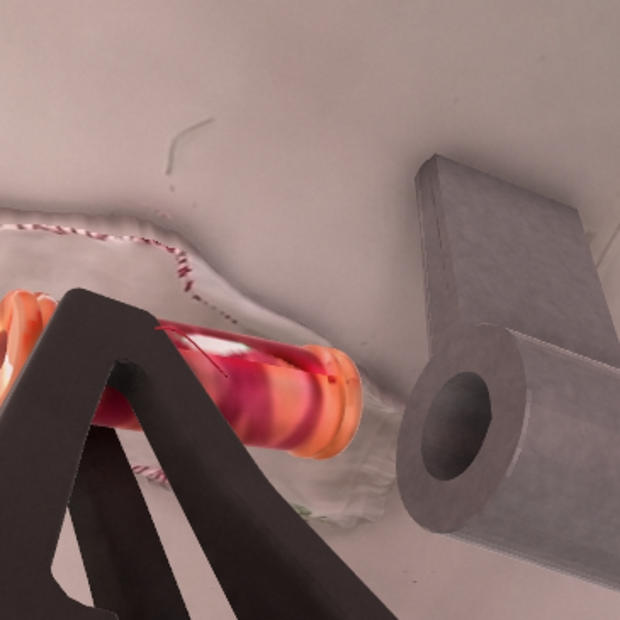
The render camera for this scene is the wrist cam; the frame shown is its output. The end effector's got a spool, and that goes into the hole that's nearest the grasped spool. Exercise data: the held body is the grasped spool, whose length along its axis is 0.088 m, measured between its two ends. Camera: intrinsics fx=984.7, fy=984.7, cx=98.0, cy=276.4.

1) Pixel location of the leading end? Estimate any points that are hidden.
(331, 404)
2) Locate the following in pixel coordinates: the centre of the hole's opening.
(455, 425)
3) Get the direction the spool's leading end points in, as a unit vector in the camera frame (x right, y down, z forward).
[0.91, 0.19, 0.37]
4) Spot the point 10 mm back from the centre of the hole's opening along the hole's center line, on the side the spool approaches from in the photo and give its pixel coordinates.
(406, 408)
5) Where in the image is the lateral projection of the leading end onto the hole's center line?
(326, 381)
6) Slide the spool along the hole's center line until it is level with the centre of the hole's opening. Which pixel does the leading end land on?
(463, 449)
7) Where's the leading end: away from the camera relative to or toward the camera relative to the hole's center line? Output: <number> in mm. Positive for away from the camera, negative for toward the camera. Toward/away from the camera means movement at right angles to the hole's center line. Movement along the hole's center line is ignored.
-4.7
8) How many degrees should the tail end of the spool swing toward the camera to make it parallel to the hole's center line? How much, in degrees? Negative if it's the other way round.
-12
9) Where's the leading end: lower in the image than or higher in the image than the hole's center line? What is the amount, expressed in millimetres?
3.6 mm lower
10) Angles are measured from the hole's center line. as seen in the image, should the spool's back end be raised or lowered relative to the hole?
it should be raised.
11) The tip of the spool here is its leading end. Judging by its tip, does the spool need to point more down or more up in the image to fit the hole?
down
